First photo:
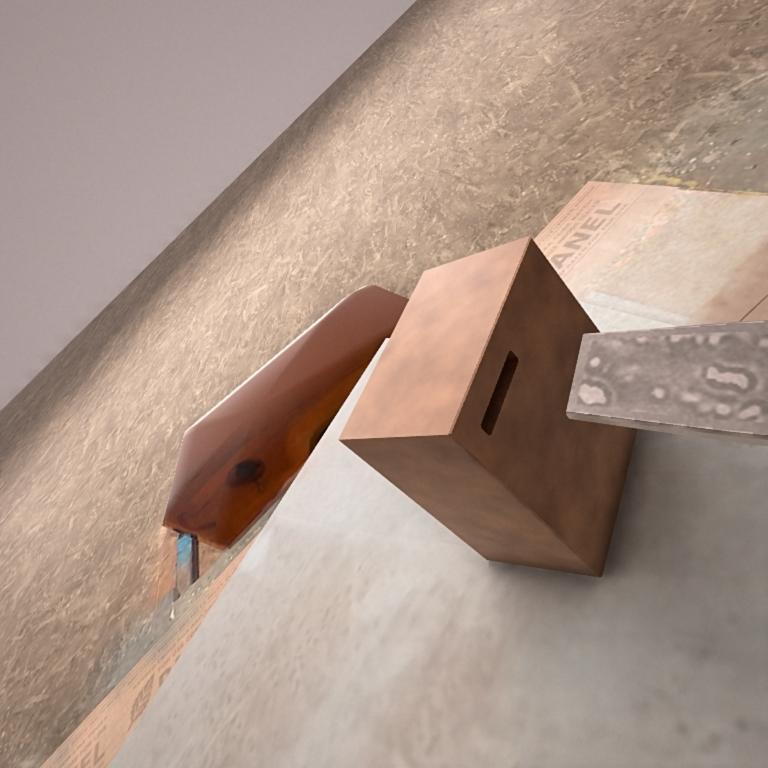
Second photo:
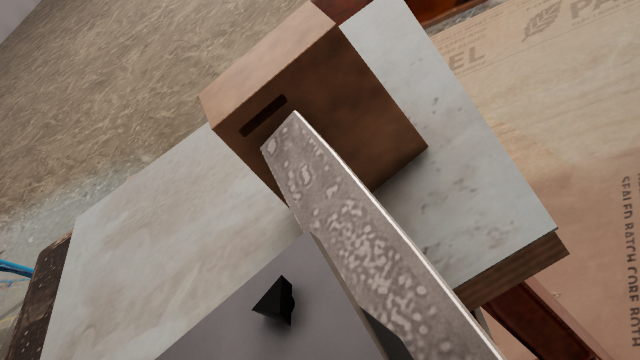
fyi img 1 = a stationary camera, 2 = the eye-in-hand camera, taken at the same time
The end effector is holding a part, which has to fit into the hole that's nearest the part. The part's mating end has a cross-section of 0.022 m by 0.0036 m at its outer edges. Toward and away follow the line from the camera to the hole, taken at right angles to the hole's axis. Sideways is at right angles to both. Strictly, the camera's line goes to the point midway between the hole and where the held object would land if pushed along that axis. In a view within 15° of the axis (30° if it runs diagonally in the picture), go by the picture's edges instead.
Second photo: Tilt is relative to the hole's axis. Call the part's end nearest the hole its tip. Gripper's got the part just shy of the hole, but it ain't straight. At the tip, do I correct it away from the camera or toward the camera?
Away
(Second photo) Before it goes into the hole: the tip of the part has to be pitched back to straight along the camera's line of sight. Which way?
Away from the lens
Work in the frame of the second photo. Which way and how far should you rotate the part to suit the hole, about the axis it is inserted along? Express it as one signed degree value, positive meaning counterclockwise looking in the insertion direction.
-10°
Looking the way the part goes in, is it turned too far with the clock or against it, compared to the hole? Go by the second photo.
Against it
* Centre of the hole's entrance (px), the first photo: (500, 391)
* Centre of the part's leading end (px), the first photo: (576, 375)
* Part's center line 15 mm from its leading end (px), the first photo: (651, 377)
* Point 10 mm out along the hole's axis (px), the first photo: (536, 387)
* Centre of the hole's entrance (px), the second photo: (263, 115)
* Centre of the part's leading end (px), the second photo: (279, 131)
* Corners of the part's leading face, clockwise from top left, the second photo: (294, 109), (299, 113), (264, 152), (258, 149)
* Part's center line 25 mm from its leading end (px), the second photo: (306, 169)
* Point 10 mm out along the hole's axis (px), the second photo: (268, 125)
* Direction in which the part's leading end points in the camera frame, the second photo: [-0.41, -0.57, 0.71]
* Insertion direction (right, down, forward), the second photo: [-0.28, -0.45, 0.85]
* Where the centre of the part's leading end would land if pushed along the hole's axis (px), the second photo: (268, 112)
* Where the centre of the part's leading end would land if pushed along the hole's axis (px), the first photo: (504, 384)
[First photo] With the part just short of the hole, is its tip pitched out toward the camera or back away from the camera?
Out toward the camera
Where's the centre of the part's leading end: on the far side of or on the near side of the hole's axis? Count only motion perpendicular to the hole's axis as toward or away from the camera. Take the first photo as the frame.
Far side
